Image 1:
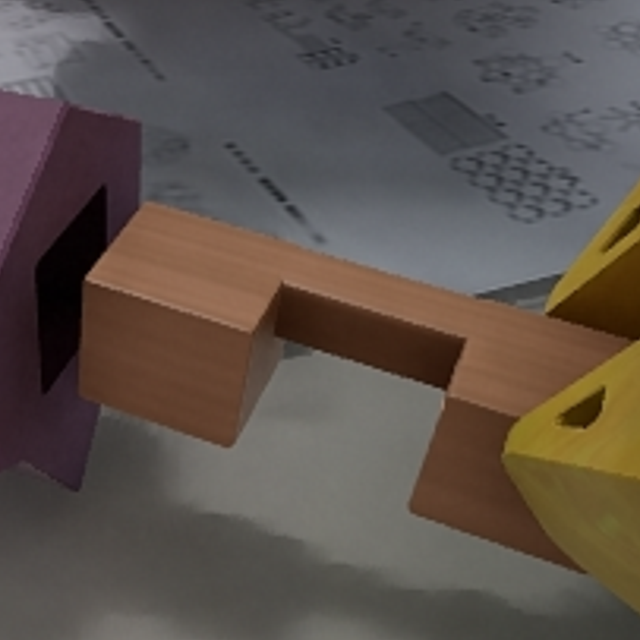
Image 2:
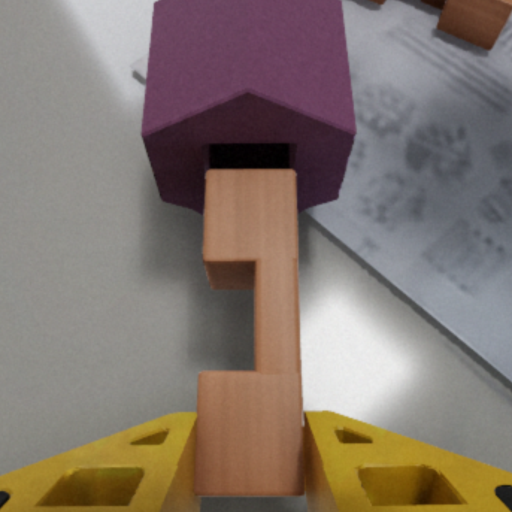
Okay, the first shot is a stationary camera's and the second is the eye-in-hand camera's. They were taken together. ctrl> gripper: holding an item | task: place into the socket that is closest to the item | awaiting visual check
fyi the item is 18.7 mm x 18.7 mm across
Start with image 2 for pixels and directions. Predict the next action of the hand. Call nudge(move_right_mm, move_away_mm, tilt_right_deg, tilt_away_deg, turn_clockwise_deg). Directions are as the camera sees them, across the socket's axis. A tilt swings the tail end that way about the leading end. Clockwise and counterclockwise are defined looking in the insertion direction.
nudge(-0.4, -0.2, 1, -4, 1)
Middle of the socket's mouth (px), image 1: (74, 289)
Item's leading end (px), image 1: (109, 297)
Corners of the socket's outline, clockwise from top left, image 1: (106, 180), (106, 310), (42, 399), (34, 265)
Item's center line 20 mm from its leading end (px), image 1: (263, 347)
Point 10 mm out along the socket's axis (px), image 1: (148, 308)
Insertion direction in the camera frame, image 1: [-0.90, -0.26, 0.34]
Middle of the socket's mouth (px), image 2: (249, 171)
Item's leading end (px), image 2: (251, 189)
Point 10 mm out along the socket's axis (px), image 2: (249, 209)
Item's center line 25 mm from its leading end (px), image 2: (250, 297)
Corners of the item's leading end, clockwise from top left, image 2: (205, 167), (296, 166), (291, 208), (213, 208)
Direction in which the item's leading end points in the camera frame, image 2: [0.00, -0.94, 0.35]
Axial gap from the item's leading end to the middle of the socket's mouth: 4.7 mm
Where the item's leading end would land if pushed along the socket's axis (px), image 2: (251, 172)
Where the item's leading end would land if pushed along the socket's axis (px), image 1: (75, 289)
